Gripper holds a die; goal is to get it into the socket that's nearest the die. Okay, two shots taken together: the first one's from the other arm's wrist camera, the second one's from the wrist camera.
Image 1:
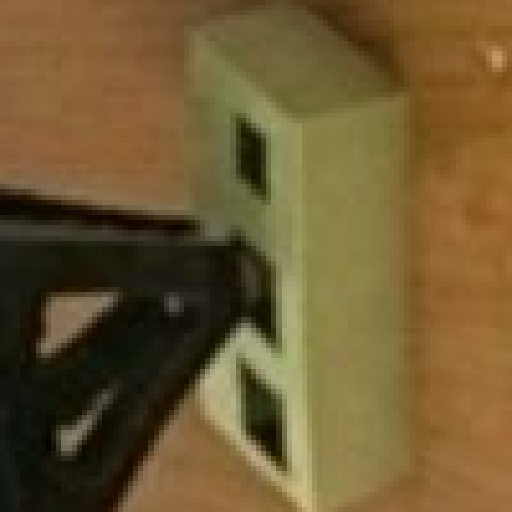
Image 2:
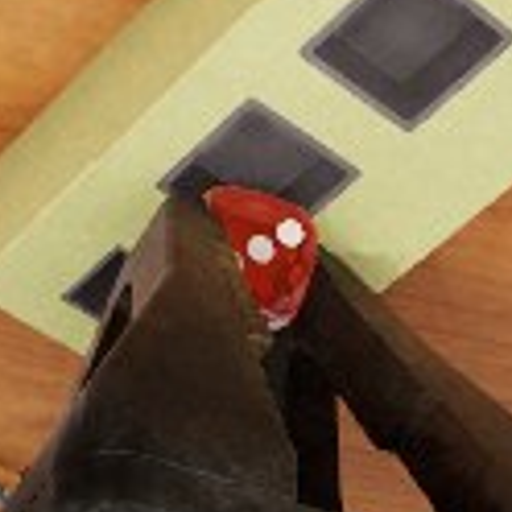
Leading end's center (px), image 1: (235, 296)
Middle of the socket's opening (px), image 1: (254, 290)
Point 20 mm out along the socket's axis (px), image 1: (185, 316)
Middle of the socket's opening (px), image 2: (258, 180)
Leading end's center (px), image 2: (258, 207)
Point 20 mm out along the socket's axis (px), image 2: (261, 274)
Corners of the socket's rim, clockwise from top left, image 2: (166, 185), (252, 106), (350, 174), (264, 247)
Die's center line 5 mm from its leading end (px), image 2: (250, 239)
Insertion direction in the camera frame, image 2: [-0.04, -0.49, 0.87]
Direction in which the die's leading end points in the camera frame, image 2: [0.24, -0.85, 0.46]
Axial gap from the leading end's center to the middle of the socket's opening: 6 mm
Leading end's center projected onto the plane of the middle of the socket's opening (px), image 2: (258, 181)
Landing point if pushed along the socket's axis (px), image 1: (254, 289)
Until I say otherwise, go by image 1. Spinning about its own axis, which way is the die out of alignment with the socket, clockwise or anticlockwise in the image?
It's out anticlockwise.
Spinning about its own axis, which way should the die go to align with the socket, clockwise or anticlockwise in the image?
It should go clockwise.
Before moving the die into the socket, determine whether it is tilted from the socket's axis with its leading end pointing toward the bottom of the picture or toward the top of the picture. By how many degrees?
Down, 33°
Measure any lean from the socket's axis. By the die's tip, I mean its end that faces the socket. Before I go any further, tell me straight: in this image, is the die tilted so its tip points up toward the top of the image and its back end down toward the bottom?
No
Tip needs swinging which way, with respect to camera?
Toward the camera.
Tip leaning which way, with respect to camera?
Away from the camera.
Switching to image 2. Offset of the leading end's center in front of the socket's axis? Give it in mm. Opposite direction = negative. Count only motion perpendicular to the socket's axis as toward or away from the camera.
0
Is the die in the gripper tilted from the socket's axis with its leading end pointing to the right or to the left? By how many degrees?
Right, 16°
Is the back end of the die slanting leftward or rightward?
It slants leftward.
